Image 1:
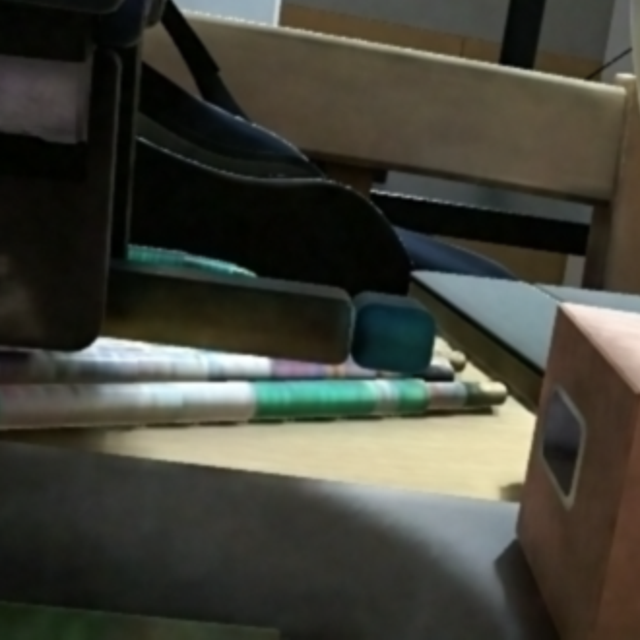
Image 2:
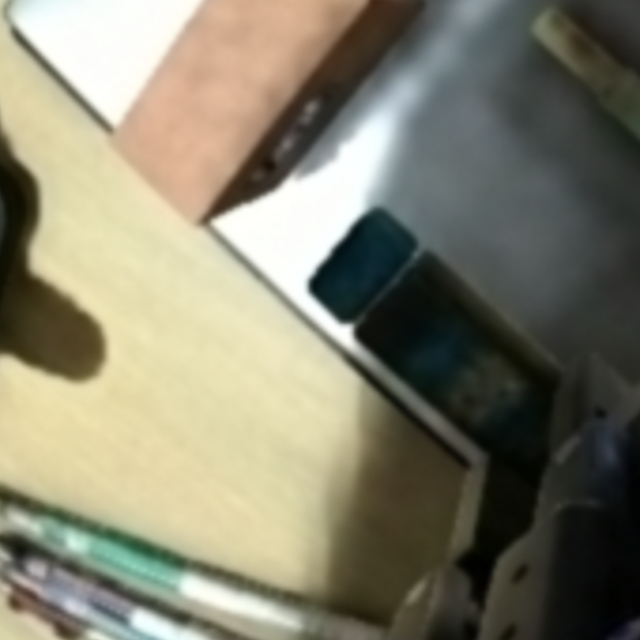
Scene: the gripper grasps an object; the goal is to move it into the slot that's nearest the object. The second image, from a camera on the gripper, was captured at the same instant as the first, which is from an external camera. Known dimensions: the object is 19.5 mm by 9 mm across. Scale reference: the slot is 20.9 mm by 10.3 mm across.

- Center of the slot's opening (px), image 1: (561, 441)
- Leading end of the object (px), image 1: (428, 336)
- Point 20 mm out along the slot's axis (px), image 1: (420, 423)
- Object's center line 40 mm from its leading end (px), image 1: (134, 299)
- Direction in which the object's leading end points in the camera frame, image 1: [0.97, 0.14, 0.18]
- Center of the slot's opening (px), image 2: (290, 137)
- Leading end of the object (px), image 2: (337, 244)
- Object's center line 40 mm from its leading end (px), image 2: (512, 401)
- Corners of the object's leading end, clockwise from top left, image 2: (360, 213), (378, 198), (316, 273), (296, 290)
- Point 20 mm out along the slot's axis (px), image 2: (371, 211)
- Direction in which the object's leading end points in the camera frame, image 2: [-0.74, -0.67, -0.03]
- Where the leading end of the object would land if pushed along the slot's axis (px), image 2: (251, 164)
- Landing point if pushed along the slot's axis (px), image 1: (569, 356)
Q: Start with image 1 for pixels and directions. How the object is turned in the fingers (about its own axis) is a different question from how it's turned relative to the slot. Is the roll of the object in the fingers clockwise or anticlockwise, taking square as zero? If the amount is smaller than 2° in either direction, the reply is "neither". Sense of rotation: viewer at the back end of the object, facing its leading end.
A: Anticlockwise
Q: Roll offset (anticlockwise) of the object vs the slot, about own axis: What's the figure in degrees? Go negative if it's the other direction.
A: 6
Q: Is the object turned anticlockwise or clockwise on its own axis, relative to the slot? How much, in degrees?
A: Anticlockwise, 6°
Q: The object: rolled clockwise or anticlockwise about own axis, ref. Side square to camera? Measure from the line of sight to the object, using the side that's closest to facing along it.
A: Clockwise
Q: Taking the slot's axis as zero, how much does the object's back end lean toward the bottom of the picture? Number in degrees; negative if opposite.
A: 1
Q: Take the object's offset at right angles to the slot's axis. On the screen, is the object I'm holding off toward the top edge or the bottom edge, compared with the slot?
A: top
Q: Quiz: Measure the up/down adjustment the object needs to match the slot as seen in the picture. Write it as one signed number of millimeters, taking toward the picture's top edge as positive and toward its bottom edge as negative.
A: -11.9 mm
